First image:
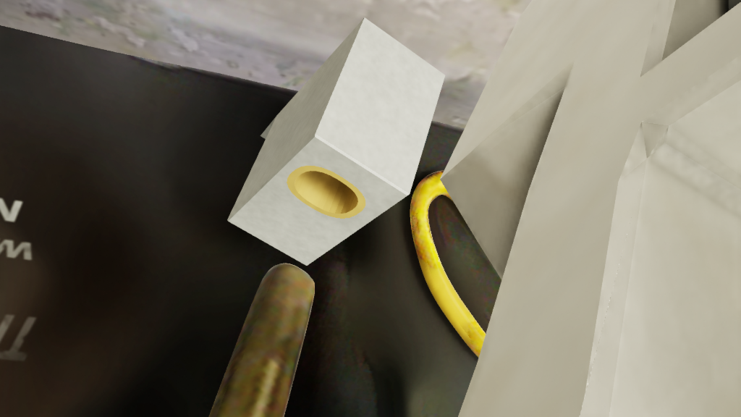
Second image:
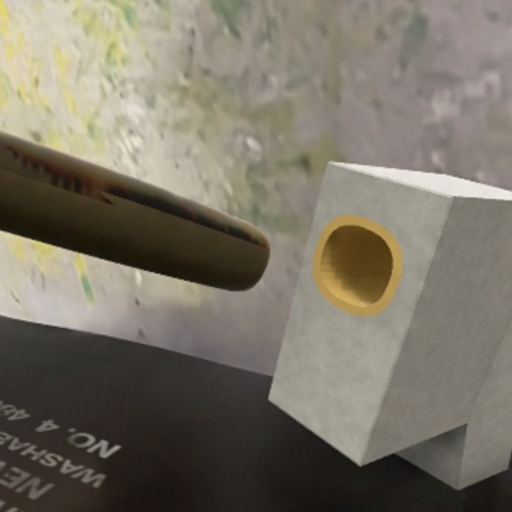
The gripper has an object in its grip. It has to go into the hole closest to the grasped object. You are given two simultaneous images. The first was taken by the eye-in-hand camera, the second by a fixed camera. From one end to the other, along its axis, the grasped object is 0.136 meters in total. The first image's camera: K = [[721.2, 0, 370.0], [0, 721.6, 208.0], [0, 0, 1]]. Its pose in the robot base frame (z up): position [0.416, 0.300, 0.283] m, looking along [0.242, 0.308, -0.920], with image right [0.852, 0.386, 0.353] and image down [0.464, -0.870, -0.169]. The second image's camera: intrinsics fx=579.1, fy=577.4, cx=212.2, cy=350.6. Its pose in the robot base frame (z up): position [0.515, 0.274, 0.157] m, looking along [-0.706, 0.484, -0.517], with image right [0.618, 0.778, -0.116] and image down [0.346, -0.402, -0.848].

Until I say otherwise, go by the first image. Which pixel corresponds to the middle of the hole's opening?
(326, 193)

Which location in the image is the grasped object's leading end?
(291, 276)

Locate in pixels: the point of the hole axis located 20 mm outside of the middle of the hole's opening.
(301, 257)

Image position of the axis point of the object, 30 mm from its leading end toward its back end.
(257, 384)

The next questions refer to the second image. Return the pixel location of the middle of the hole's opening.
(354, 265)

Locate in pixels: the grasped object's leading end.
(249, 260)

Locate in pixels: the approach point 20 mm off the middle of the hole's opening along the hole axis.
(280, 269)

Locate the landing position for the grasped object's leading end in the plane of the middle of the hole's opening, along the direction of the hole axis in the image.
(352, 255)

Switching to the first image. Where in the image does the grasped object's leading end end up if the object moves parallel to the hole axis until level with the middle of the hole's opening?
(325, 188)

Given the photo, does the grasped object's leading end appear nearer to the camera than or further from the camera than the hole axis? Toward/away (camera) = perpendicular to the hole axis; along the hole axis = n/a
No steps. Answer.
Nearer

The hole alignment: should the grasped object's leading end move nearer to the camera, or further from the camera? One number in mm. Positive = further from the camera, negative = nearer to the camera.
+1.9

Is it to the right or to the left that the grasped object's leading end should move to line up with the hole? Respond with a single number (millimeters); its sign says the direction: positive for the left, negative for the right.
-0.5

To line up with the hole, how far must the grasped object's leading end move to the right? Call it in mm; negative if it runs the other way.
+0.5

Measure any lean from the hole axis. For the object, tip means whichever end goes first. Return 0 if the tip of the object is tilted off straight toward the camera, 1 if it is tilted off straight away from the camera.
1

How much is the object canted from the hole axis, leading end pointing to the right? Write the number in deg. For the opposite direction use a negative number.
-3

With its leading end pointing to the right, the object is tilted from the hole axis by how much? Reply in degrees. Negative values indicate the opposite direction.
-3
